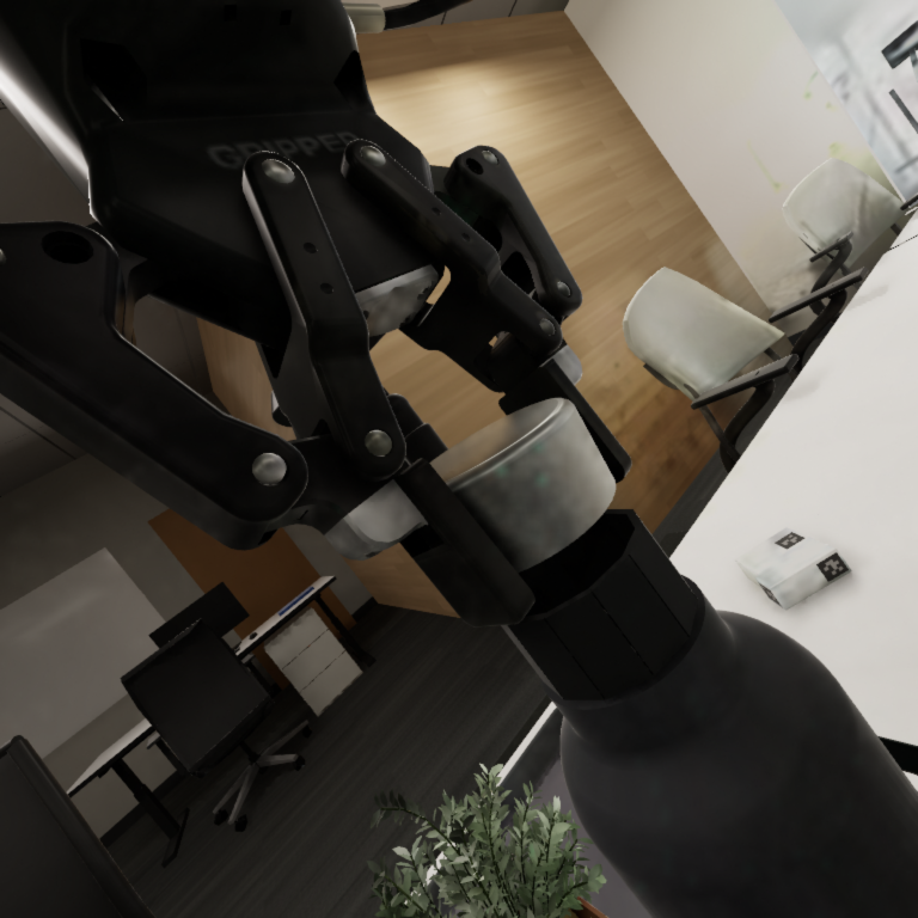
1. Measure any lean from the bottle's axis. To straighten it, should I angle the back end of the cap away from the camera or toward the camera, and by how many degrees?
Away from the camera, 6 degrees
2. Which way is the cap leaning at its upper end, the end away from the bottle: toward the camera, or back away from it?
Toward the camera
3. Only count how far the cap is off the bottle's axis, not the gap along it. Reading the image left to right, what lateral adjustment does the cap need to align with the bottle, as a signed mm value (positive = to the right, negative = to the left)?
+1.6 mm
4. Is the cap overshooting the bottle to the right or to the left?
left
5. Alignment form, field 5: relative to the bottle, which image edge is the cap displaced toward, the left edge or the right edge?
Left edge
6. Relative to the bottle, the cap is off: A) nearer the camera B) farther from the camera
B
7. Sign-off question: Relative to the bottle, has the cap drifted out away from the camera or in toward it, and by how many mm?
Out away from the camera, 5.5 mm
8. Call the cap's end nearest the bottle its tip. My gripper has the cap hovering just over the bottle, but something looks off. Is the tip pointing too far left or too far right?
Too far left.
